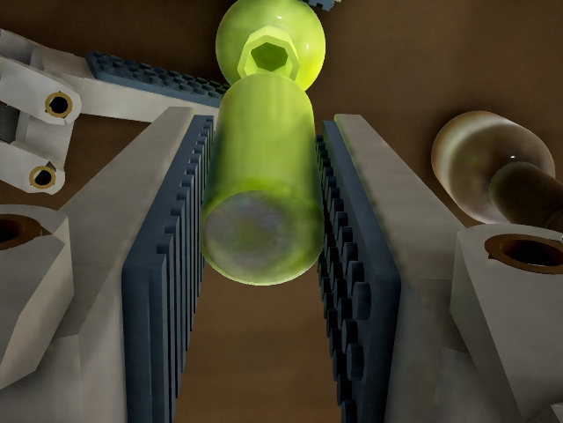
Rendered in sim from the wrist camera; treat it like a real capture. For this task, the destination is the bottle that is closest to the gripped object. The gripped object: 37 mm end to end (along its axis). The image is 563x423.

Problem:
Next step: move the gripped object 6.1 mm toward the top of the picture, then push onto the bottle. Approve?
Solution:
No. Tilt the gripped object's back end 16° toward the top of the picture, pivoting on its leading end. Then make that move, and push it straight on.
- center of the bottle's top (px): [268, 67]
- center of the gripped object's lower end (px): [266, 114]
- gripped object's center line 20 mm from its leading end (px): [263, 173]
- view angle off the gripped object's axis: 26°
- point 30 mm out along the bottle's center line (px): [267, 88]
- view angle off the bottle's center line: 6°
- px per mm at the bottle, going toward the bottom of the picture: 5.0
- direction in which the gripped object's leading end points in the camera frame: [0.00, -0.57, 0.82]

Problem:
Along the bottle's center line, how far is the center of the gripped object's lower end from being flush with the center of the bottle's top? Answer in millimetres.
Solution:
Unclear from nearly end-on: probably 13 to 27 mm. A look from the side would settle it.
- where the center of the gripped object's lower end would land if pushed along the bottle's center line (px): [267, 96]
